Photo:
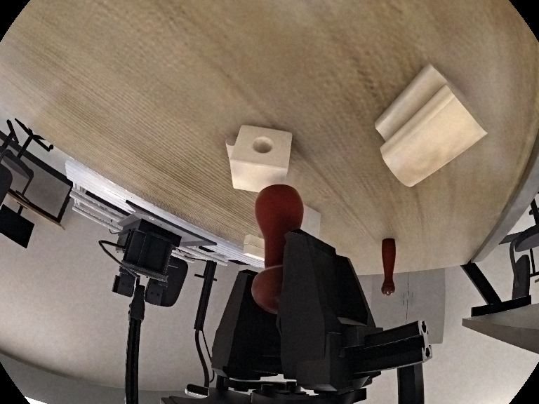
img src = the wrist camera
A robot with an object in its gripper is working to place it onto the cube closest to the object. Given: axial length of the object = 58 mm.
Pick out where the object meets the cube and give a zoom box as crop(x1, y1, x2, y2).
crop(180, 120, 360, 300)
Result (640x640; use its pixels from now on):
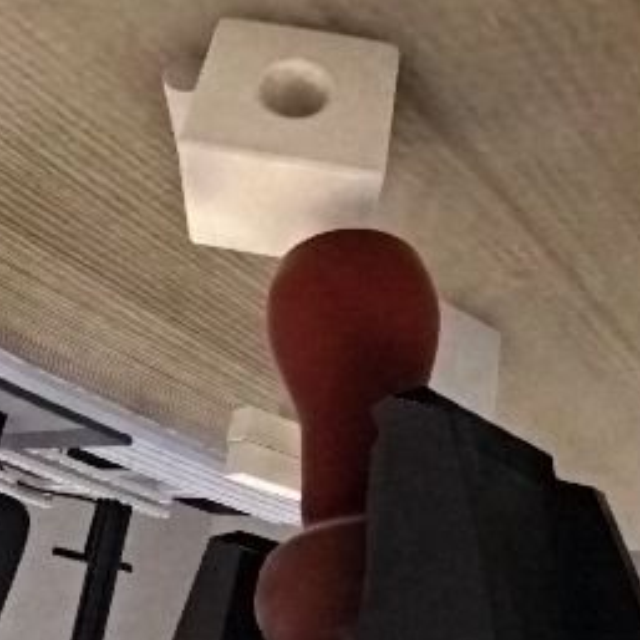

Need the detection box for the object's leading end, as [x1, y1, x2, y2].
[271, 224, 426, 324]

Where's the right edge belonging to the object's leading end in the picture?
(423, 282)

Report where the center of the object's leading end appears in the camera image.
(349, 278)

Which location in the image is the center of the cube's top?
(273, 216)

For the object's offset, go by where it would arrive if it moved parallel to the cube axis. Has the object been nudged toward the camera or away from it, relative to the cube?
Toward it

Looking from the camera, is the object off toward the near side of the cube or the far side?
Near side

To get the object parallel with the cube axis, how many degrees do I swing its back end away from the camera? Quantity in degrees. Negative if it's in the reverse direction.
+13.5

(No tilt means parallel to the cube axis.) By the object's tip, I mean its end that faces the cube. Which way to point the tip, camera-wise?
Toward the camera.

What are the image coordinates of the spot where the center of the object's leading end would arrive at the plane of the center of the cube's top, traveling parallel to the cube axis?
(358, 220)

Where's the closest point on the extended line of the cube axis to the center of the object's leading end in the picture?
(261, 272)

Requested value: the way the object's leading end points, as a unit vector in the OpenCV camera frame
[-0.05, -0.78, 0.63]

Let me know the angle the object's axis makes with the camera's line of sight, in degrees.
50.5
